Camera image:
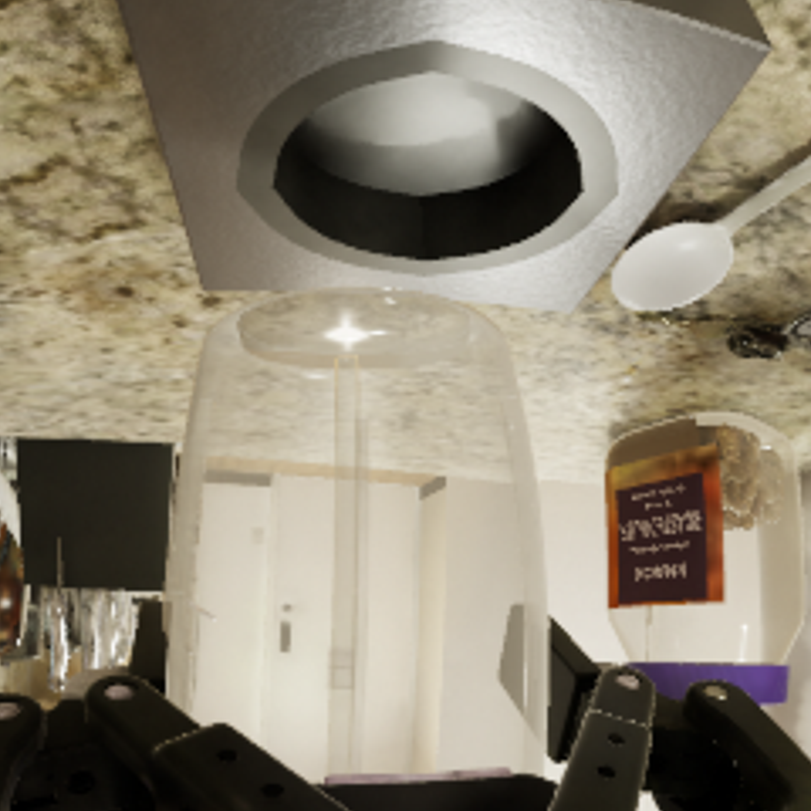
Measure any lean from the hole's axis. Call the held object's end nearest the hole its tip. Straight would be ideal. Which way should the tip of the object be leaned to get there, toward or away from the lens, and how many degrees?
Away from the lens, 10°

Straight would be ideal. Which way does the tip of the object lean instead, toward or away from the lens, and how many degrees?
Toward the lens, 10°

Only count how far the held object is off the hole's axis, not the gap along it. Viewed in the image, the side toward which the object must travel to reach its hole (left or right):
Right

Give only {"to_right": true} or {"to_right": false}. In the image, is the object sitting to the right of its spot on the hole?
{"to_right": false}
